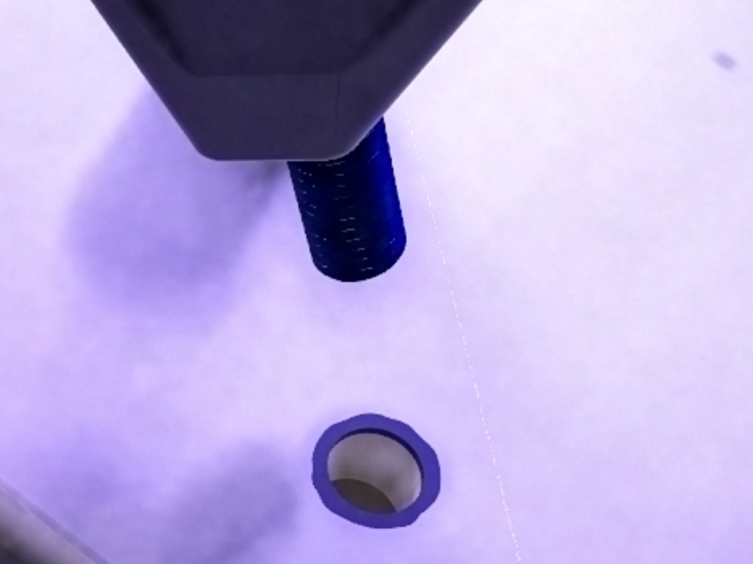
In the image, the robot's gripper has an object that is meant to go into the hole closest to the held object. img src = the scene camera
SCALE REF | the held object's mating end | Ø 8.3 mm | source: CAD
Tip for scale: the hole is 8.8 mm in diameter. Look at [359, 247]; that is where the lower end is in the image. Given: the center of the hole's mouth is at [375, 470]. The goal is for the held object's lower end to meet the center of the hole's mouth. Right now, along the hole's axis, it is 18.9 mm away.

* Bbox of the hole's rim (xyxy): [327, 428, 423, 513]
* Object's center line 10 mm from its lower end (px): [341, 165]
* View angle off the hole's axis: 33°
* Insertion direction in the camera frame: [-0.25, 0.56, 0.79]
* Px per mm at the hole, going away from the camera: 9.5
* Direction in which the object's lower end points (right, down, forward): [0.12, 0.64, 0.76]
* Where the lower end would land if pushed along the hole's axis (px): [312, 368]
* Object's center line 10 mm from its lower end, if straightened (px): [387, 174]
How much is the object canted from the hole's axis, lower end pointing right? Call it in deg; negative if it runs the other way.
22
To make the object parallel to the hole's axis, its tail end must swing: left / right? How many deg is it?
22° right
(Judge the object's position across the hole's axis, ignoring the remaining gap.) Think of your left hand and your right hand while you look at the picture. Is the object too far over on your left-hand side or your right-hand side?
It's too far over on the left-hand side.
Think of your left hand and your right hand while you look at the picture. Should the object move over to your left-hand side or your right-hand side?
It should move over to the right-hand side.
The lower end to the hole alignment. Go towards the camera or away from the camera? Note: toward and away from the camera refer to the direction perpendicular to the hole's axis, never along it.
Towards
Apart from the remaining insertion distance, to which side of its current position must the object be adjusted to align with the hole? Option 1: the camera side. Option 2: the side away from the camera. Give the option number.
1
